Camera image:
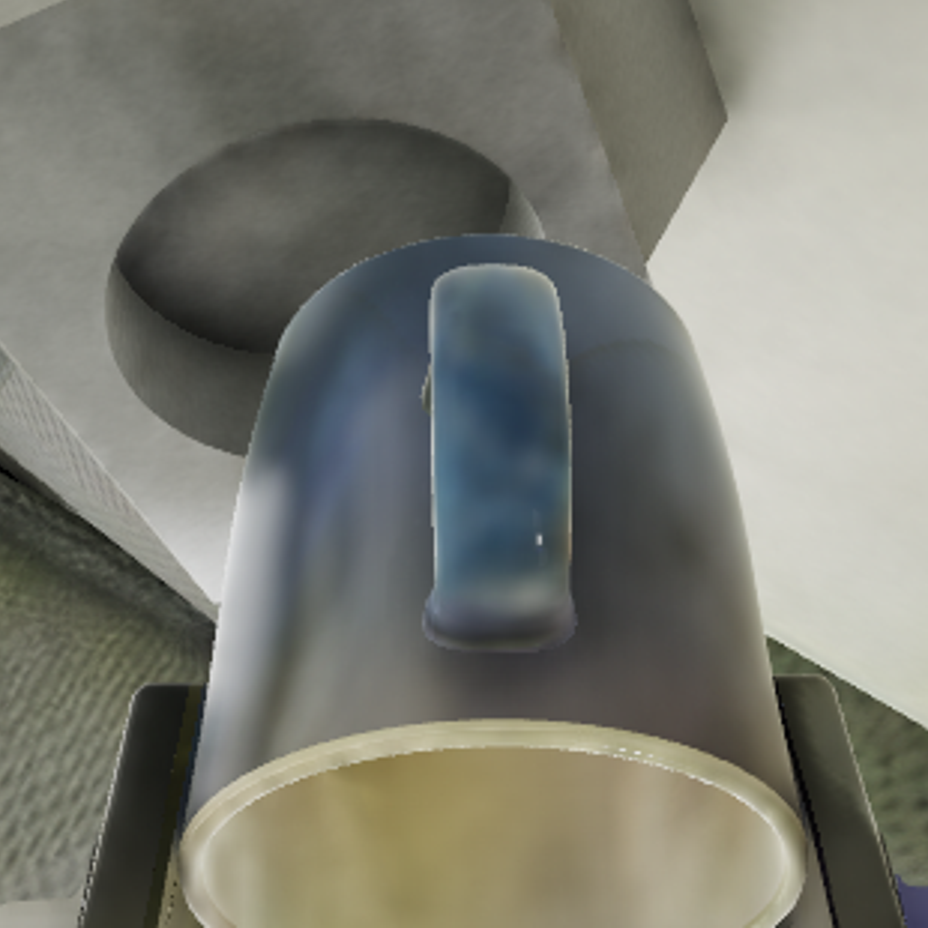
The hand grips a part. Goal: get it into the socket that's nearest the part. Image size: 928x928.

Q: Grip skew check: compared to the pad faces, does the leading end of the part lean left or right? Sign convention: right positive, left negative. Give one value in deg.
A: 0
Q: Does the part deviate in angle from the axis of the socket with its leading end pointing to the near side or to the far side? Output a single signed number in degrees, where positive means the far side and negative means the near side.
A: -3
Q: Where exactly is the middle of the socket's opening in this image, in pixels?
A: [333, 306]
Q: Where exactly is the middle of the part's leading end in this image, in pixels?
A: [486, 383]
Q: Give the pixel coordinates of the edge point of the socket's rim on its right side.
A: [547, 251]
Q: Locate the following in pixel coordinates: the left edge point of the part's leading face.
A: [279, 404]
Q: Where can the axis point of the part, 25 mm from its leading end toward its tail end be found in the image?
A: [488, 544]
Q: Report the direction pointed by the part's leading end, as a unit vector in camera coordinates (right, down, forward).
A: [-0.01, -0.73, 0.68]
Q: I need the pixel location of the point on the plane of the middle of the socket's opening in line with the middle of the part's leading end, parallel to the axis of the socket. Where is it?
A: [456, 287]
